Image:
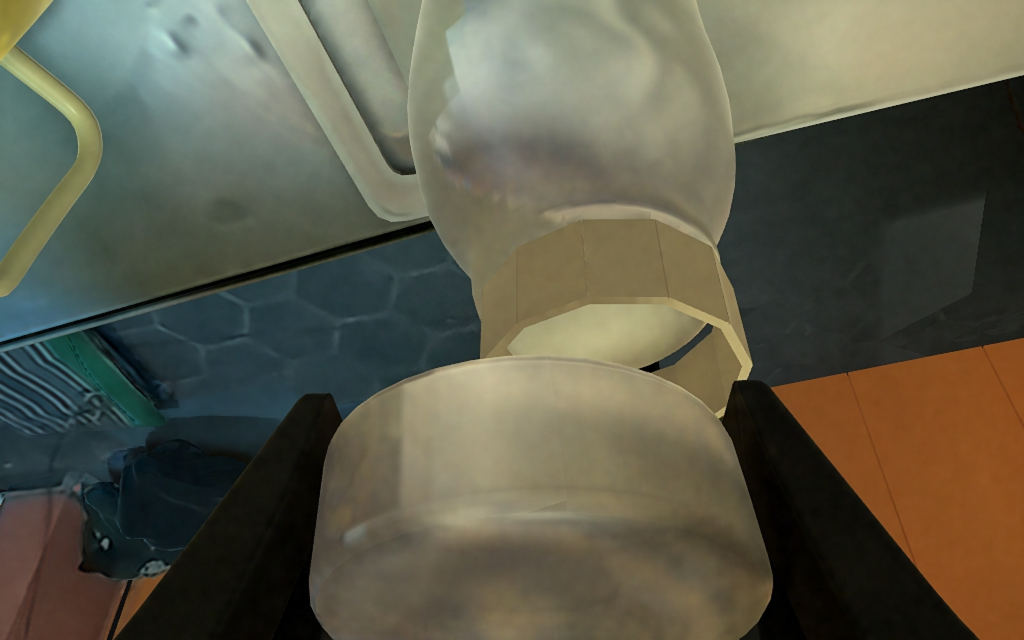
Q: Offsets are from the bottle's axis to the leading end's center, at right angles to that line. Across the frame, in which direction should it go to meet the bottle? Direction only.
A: right
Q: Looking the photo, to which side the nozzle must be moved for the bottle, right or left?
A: Right
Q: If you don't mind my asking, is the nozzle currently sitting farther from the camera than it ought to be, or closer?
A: closer
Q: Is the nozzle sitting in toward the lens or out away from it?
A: in
